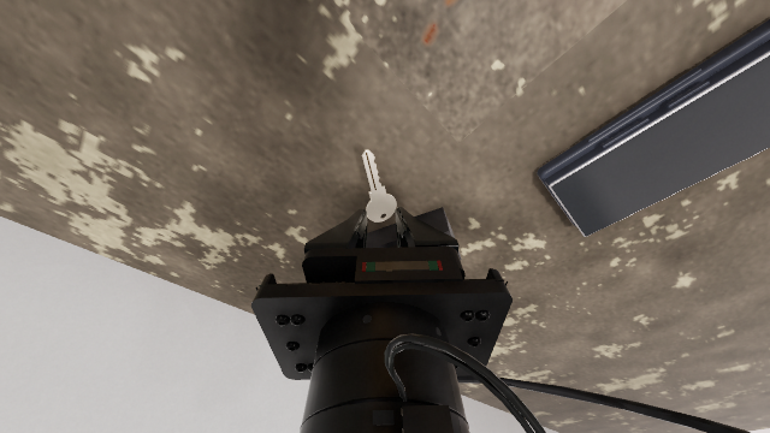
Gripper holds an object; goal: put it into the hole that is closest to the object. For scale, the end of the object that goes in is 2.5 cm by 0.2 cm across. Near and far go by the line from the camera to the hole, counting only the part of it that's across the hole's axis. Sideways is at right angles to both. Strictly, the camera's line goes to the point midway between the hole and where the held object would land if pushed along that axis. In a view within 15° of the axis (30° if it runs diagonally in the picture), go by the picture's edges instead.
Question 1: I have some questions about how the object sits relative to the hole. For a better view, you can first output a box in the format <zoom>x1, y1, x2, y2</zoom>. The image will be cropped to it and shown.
<zoom>290, 120, 450, 280</zoom>
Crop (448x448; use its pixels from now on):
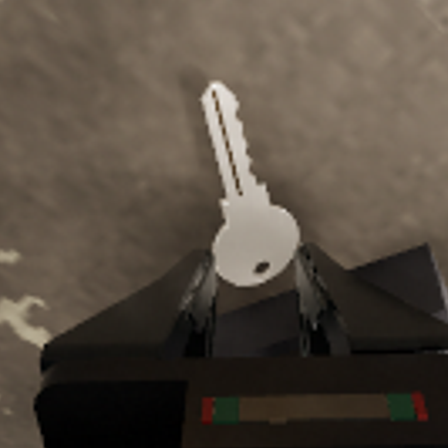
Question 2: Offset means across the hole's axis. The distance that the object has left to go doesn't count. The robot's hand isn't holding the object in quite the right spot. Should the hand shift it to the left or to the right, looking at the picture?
It should shift it to the left.
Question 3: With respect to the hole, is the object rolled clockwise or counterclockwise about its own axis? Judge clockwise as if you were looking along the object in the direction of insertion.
Counterclockwise
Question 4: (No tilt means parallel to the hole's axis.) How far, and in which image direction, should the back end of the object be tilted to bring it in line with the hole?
12° to the left
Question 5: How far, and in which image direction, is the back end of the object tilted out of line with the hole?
12° to the right
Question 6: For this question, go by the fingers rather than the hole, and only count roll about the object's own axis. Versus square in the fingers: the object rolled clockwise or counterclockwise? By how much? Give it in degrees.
Counterclockwise, 24°
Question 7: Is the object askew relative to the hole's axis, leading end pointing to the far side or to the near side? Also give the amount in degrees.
Far side, 8°
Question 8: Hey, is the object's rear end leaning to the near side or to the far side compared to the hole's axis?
Near side
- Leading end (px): (265, 279)
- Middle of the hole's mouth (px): (282, 347)
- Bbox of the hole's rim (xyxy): [239, 326, 327, 368]
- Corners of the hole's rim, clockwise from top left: (239, 354), (325, 326), (327, 339), (239, 368)
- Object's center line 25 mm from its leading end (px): (246, 209)
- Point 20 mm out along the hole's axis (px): (253, 302)
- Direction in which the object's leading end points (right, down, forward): [0.19, 0.73, 0.66]
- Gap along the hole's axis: 25 mm
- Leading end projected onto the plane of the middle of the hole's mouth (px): (300, 338)
